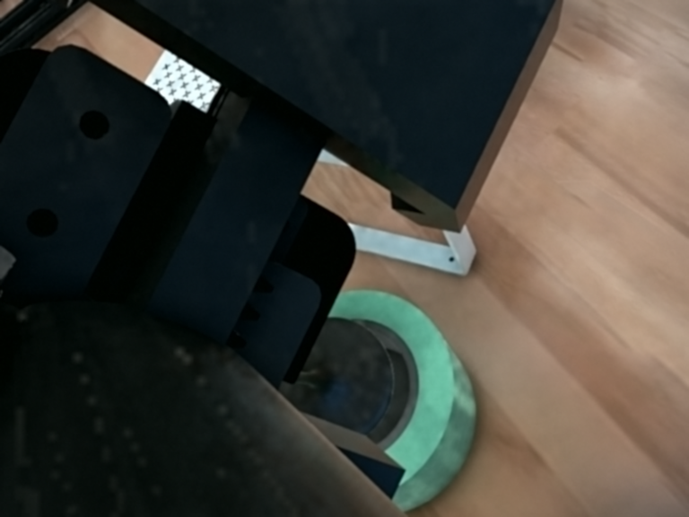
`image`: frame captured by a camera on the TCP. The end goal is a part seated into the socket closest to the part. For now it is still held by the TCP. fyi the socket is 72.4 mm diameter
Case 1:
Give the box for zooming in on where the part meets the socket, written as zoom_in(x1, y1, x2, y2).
zoom_in(230, 260, 460, 490)
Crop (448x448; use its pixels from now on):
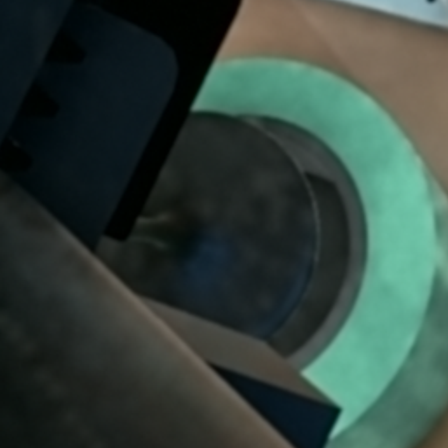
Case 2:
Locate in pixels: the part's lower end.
(198, 234)
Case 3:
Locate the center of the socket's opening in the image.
(228, 249)
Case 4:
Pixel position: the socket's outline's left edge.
(115, 262)
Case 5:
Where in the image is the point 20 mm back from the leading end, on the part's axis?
(176, 232)
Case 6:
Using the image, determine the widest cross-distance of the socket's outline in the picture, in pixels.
255
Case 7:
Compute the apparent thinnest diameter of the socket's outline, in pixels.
225
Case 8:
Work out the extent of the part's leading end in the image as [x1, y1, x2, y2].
[84, 112, 319, 362]
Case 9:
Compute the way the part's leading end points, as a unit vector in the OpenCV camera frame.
[0.27, 0.21, 0.94]
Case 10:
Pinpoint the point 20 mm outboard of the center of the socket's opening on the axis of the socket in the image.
(202, 229)
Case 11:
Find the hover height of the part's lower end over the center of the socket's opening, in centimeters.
1.3
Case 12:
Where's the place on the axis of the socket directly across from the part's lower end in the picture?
(212, 236)
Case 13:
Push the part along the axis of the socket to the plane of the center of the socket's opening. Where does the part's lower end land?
(215, 247)
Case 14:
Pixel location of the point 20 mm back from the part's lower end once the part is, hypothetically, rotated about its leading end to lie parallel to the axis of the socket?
(170, 213)
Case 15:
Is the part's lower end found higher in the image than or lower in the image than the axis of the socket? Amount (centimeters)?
0.1 cm higher
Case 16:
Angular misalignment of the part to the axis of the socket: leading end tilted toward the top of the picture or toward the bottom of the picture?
up
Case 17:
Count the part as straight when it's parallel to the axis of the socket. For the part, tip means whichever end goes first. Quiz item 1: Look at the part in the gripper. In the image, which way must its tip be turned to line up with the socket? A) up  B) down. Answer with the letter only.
B
